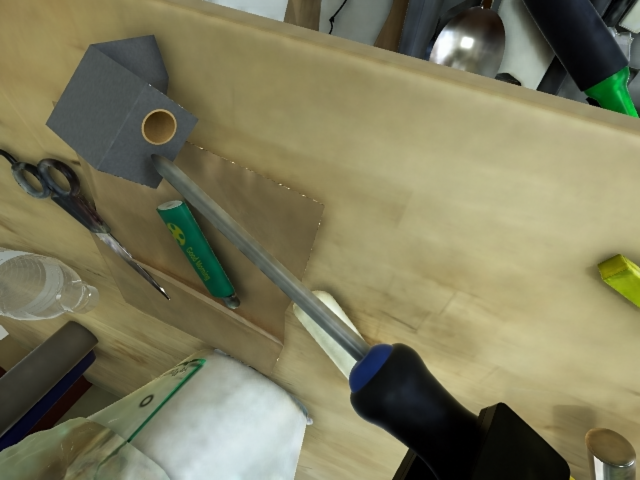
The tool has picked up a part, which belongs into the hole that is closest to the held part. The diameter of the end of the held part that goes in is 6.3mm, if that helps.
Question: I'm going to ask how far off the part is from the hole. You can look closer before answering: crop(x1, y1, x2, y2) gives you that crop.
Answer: crop(70, 60, 200, 190)
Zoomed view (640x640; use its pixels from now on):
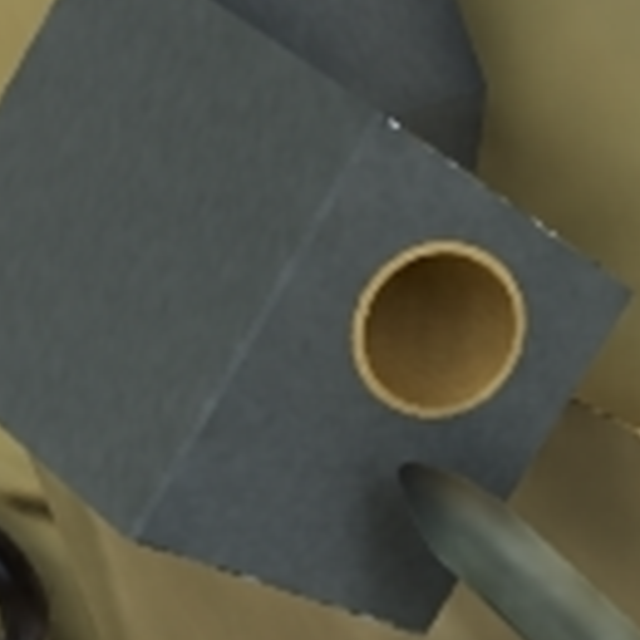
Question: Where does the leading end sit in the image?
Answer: (406, 469)
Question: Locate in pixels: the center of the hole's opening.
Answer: (442, 332)
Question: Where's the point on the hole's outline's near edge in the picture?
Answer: (382, 282)
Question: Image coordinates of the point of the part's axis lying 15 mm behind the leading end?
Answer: (537, 593)
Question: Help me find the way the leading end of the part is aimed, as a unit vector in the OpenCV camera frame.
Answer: [-0.73, -0.65, 0.19]
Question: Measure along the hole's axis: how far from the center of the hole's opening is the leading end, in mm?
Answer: 5 mm
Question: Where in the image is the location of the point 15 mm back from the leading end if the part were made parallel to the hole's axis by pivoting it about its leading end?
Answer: (531, 567)
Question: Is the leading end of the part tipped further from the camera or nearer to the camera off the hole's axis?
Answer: nearer
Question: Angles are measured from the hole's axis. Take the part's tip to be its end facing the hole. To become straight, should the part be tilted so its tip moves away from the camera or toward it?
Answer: It should be tilted so its tip moves away from the camera.
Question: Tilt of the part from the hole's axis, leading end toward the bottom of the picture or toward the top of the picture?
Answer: up
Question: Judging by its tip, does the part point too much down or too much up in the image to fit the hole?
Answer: up
